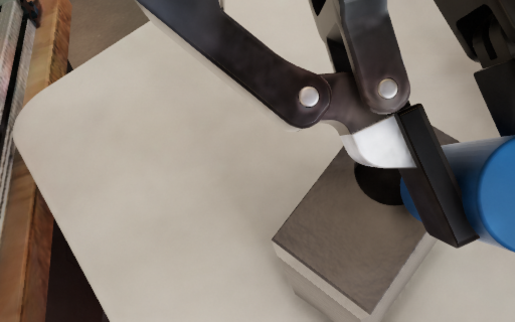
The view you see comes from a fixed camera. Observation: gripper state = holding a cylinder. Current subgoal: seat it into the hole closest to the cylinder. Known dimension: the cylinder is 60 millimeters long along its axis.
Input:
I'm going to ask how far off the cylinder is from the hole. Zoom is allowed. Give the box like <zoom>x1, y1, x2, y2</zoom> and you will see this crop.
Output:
<zoom>205, 10, 515, 320</zoom>
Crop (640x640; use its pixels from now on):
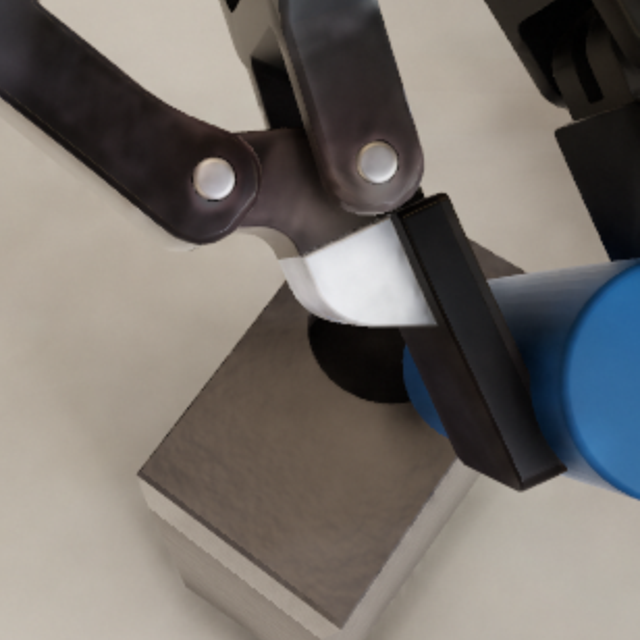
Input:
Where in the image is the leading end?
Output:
[483, 363]
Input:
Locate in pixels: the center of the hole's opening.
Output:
[387, 327]
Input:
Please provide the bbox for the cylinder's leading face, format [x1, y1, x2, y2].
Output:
[401, 281, 565, 446]
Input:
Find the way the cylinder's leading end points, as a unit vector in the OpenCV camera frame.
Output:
[0.01, 0.02, 1.00]
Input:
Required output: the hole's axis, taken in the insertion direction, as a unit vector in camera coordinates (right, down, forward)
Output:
[0.11, 0.37, 0.92]
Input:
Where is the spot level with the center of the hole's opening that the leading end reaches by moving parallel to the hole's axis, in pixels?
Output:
[470, 380]
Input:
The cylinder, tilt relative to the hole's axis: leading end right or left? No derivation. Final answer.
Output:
left
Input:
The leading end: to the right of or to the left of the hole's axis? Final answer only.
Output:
right
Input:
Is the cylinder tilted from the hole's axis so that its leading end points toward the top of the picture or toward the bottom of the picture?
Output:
up
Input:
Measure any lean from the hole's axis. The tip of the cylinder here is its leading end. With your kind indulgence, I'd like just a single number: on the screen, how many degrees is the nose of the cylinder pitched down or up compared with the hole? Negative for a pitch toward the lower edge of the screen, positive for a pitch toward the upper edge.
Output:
+20.4°
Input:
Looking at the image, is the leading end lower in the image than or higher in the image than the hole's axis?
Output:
lower
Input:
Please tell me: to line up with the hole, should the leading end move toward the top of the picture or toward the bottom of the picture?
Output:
up
